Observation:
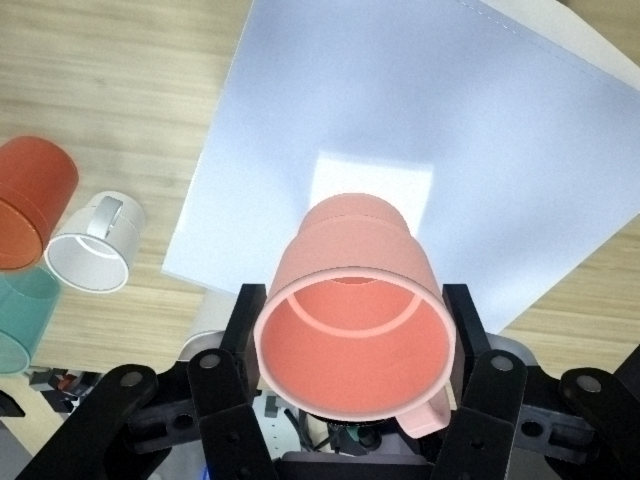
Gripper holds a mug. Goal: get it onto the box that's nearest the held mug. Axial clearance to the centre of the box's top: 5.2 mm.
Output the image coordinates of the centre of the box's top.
(401, 216)

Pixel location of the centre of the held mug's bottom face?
(353, 240)

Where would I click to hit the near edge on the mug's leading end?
(348, 190)

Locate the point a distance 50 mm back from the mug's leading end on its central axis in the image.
(353, 319)

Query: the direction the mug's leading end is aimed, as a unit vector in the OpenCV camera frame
[0.06, -0.52, 0.85]

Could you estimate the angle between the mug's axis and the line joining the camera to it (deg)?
31°

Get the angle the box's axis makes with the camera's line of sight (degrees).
39°

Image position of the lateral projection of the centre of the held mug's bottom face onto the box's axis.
(402, 224)

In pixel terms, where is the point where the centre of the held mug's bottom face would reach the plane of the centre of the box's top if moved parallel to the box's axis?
(353, 232)

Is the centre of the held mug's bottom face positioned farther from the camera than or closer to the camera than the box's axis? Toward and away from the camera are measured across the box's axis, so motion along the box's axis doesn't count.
farther

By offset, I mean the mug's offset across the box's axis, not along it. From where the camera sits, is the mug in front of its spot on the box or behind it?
behind

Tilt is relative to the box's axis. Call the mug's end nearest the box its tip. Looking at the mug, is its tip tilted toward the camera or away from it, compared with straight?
away

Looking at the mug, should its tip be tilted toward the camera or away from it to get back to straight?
toward

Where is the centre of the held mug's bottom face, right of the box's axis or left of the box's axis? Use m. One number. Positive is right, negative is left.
-0.0205

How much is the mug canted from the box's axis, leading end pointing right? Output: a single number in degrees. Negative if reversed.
-1
